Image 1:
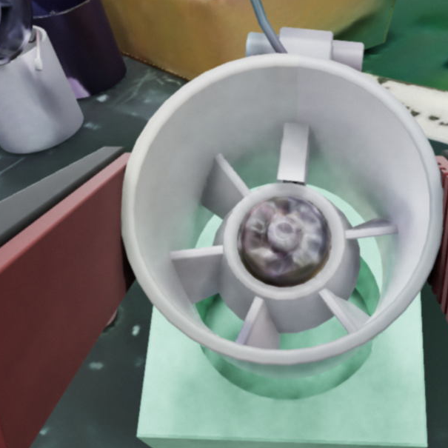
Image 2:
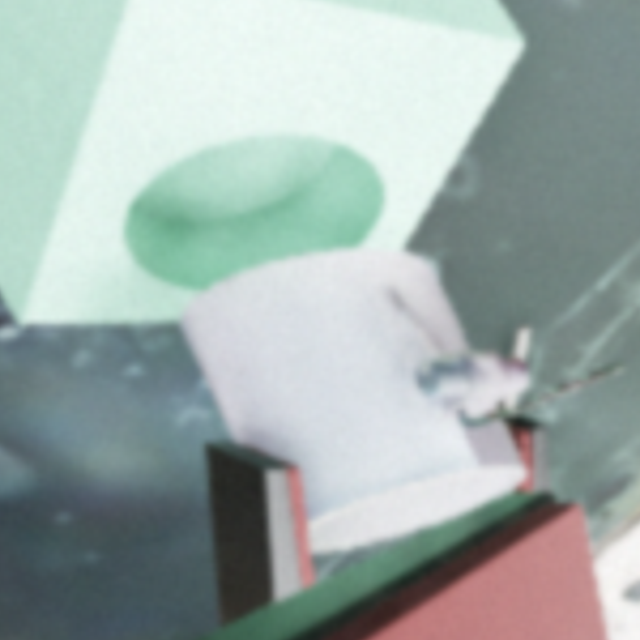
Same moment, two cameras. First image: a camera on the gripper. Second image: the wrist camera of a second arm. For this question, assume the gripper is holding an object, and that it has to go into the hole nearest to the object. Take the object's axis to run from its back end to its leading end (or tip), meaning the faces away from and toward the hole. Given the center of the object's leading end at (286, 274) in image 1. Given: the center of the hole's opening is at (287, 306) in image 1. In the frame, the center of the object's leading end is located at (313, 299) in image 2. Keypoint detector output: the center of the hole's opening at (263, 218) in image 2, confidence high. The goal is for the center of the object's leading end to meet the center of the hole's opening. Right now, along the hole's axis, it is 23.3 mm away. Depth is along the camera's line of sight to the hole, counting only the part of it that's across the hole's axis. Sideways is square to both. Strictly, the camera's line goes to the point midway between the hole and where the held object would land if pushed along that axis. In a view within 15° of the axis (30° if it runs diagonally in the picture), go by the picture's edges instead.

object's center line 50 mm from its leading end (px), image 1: (282, 211)
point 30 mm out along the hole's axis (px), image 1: (285, 261)
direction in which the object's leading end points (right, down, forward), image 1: [0.01, 0.14, 0.99]
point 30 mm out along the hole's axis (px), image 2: (327, 322)
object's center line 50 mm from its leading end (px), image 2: (403, 492)
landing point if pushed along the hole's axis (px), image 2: (263, 219)
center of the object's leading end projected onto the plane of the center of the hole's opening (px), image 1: (287, 307)
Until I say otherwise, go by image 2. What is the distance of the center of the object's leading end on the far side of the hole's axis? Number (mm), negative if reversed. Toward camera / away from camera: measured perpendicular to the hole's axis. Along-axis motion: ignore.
0
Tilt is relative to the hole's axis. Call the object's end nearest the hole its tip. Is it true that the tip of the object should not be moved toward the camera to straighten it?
Yes
